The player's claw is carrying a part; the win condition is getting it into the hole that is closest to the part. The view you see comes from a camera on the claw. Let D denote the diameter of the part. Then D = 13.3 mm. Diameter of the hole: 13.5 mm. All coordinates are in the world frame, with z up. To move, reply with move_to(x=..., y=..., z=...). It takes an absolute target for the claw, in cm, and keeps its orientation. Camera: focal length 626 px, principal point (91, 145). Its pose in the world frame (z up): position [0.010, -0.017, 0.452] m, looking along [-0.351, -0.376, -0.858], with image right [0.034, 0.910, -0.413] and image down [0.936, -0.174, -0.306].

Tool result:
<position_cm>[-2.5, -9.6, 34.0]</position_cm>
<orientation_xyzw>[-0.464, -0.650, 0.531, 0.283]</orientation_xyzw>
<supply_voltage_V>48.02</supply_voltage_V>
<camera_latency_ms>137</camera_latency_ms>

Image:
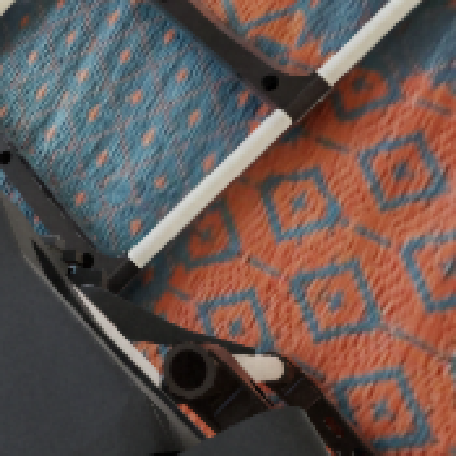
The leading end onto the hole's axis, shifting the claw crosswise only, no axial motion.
move_to(x=-2.9, y=-8.7, z=34.0)
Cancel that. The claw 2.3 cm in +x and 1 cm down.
move_to(x=-0.2, y=-9.6, z=33.0)
